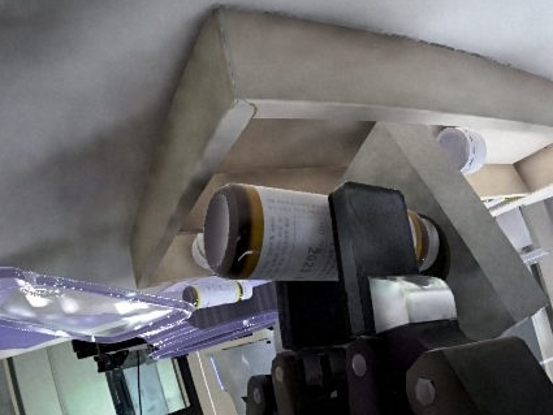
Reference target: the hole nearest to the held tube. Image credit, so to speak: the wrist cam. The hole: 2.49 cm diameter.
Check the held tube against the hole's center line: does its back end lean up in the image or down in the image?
up
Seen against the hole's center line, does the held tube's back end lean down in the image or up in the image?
up
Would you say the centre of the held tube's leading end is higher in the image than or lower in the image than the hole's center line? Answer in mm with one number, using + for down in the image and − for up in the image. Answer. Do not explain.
-3.2
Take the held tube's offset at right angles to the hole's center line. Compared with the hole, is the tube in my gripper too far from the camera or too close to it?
It's too close to the camera.
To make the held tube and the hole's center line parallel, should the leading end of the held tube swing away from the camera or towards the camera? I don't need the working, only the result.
towards
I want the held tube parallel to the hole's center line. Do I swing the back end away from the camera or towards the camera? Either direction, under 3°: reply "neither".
neither
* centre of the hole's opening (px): [419, 253]
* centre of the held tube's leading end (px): [418, 244]
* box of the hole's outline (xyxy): [394, 219, 445, 287]
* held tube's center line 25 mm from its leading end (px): [362, 240]
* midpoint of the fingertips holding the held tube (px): [334, 213]
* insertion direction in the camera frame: [0.78, -0.13, 0.61]
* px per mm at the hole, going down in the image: 2.8
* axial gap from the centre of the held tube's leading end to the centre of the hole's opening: 5.4 mm
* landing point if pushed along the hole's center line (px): [429, 242]
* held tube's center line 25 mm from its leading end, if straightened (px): [362, 256]
